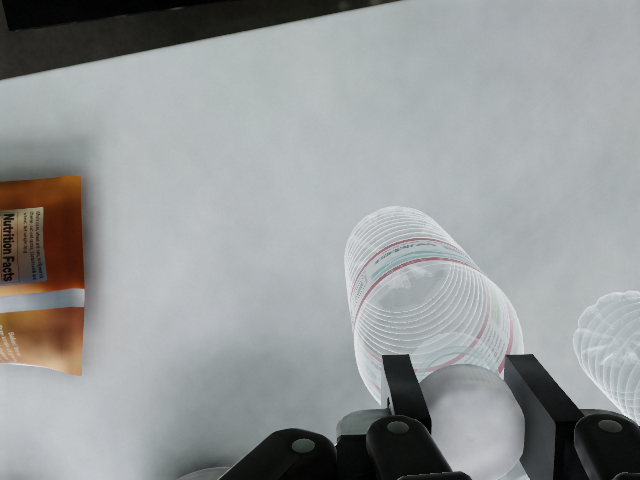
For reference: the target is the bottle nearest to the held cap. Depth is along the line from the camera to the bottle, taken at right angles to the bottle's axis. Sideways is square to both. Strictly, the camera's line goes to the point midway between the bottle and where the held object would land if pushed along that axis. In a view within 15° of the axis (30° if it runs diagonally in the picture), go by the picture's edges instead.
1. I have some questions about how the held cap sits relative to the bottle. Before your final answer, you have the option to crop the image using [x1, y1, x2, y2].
[260, 160, 580, 480]
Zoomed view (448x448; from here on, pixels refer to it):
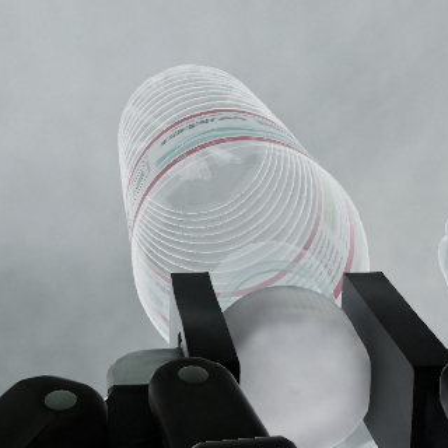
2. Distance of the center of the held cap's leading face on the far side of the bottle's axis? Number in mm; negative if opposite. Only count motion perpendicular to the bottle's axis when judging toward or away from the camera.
-15
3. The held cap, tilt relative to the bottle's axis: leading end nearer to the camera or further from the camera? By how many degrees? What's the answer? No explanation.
further, 1.0°
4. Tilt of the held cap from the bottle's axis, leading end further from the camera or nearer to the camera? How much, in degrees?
further, 1.0°
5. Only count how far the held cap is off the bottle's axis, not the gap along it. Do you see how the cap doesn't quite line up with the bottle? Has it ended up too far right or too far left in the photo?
It's ended up too far left.
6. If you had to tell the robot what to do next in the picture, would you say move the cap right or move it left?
I'd say move it right.
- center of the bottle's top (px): [276, 320]
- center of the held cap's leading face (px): [281, 356]
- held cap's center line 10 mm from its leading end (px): [294, 385]
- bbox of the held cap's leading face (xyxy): [204, 285, 358, 425]
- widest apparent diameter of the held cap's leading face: 154 px
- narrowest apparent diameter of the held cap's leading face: 139 px
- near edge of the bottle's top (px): [252, 267]
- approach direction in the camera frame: [0.00, -0.22, 0.98]
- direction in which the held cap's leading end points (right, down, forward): [0.01, -0.21, 0.98]
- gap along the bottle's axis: 41 mm
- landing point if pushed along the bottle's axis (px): [241, 267]
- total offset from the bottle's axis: 16 mm
